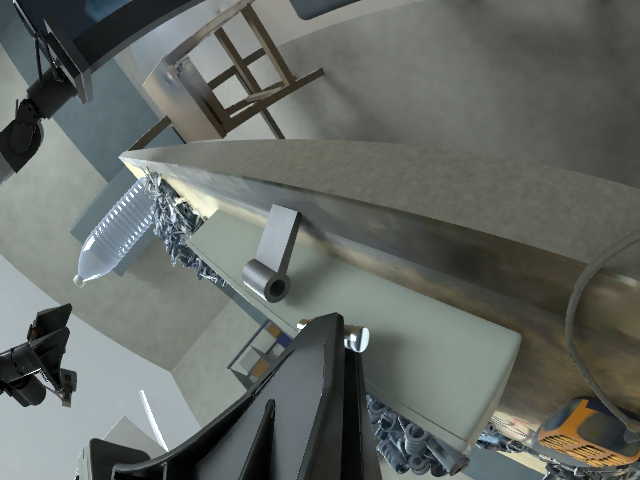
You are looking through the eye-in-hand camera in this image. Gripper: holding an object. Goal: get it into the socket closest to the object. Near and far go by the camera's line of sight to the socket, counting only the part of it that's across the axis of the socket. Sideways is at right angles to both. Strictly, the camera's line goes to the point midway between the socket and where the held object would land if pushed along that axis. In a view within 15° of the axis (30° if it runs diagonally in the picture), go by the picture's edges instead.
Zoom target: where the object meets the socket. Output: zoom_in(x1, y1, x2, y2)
zoom_in(210, 220, 370, 380)
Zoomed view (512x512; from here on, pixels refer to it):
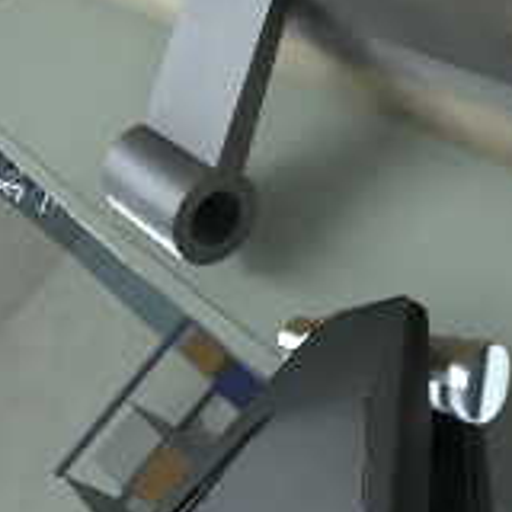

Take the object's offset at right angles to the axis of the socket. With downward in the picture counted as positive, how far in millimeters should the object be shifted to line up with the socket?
-7.2 mm

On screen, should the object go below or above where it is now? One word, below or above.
above

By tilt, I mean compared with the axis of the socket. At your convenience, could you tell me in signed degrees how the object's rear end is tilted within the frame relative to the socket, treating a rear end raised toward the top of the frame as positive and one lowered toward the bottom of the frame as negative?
+18°

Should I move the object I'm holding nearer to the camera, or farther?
I should move it farther.
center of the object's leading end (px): (294, 341)
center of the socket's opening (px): (216, 218)
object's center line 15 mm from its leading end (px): (396, 364)
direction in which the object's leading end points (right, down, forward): [-0.78, 0.02, 0.63]
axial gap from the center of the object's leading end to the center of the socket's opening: 26.8 mm
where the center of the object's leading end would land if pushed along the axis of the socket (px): (170, 247)
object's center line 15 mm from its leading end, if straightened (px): (382, 405)
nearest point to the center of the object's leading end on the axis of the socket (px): (344, 304)
